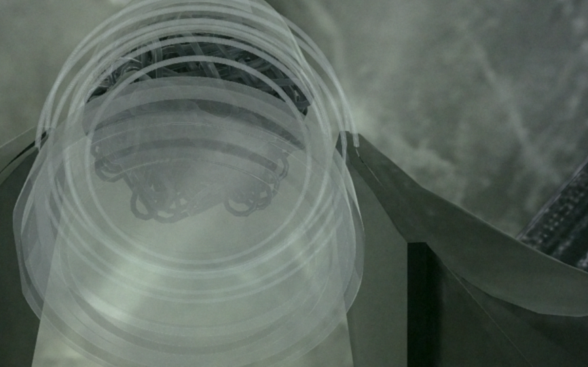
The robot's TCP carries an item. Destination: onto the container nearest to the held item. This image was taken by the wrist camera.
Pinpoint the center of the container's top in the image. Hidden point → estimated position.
(199, 167)

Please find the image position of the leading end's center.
(192, 222)

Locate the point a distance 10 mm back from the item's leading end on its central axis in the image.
(189, 259)

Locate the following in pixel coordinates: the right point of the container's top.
(331, 167)

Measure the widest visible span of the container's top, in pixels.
267

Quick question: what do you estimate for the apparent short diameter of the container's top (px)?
242

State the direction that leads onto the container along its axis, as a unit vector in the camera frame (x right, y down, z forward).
[-0.06, -0.38, 0.92]

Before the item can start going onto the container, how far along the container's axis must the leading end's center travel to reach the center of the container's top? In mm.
6.1 mm

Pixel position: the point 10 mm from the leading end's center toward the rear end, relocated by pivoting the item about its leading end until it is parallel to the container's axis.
(192, 250)

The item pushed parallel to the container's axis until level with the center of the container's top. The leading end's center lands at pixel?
(192, 207)

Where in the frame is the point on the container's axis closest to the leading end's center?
(199, 181)

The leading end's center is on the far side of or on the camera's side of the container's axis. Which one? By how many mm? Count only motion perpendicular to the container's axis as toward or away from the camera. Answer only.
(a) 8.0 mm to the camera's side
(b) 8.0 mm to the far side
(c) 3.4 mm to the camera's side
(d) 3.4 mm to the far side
b

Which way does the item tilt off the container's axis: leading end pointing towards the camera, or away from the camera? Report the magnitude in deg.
9.7° towards

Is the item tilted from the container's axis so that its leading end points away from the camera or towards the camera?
Towards

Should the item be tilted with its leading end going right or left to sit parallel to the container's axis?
Left
